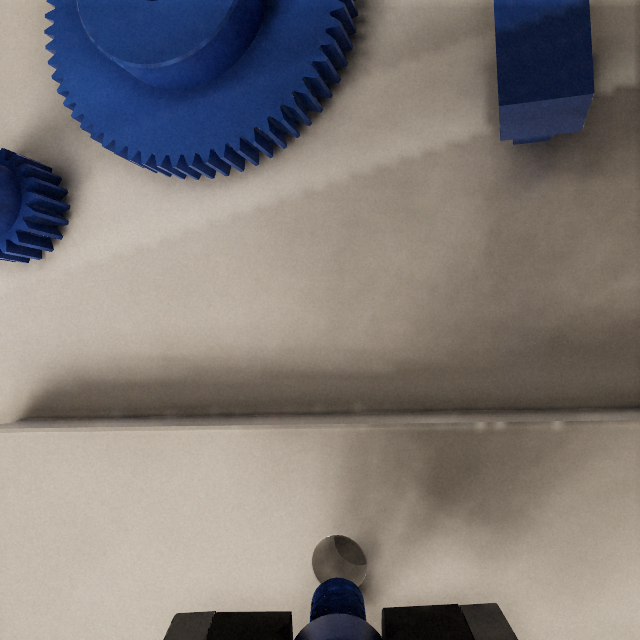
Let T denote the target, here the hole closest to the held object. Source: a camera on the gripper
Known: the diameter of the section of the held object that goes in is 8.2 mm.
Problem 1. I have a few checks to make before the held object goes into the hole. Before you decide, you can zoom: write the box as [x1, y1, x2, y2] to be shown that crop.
[260, 460, 440, 640]
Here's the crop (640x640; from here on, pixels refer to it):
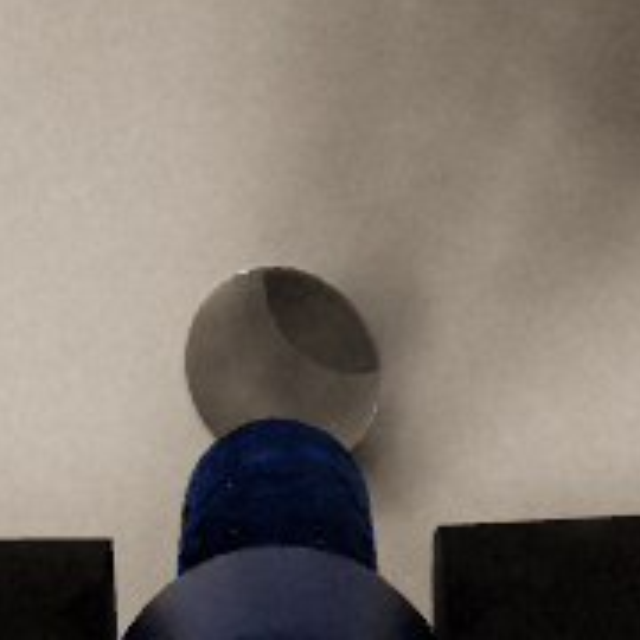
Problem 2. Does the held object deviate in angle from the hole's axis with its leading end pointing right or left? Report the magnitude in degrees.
Left, 15.0°
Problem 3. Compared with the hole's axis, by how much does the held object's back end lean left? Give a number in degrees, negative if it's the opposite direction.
-15.0
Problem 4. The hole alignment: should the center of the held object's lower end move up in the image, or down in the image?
Up
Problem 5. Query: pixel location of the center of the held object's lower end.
(276, 508)
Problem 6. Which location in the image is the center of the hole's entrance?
(280, 369)
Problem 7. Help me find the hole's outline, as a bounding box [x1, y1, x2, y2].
[187, 269, 376, 470]
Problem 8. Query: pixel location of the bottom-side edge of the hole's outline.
(281, 471)
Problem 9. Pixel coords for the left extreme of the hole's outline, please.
(185, 360)
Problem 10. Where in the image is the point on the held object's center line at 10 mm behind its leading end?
(278, 603)
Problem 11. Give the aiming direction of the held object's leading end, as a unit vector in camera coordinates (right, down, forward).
[0.02, 0.06, 1.00]
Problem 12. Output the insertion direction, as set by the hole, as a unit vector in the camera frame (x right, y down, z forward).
[0.28, 0.04, 0.96]
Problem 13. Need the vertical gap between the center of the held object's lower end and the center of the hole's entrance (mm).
3.3 mm
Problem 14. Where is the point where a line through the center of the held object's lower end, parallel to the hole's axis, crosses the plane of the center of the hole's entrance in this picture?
(294, 481)
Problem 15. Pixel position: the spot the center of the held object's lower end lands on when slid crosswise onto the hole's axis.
(262, 393)
